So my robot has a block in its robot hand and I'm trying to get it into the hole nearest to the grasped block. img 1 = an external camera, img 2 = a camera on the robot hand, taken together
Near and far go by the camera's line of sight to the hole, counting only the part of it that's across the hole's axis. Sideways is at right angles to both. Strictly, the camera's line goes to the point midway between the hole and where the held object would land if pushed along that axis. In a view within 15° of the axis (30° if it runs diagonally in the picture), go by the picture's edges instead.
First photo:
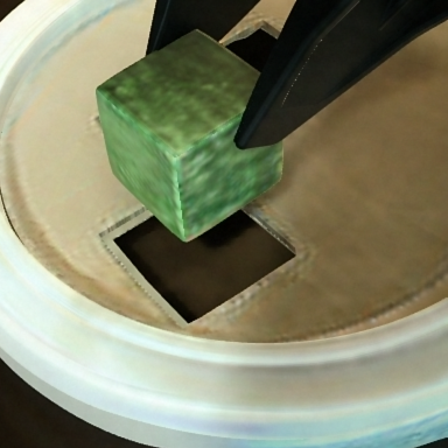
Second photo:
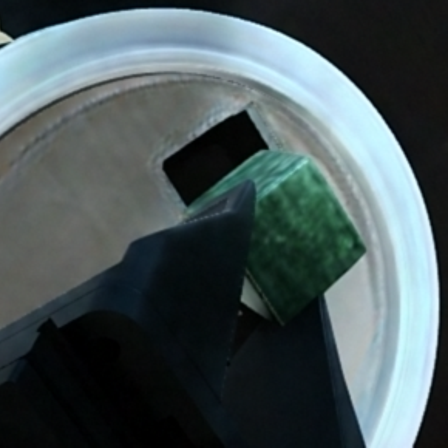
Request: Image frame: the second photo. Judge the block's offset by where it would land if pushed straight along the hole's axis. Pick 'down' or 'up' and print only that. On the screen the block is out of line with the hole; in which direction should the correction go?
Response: up
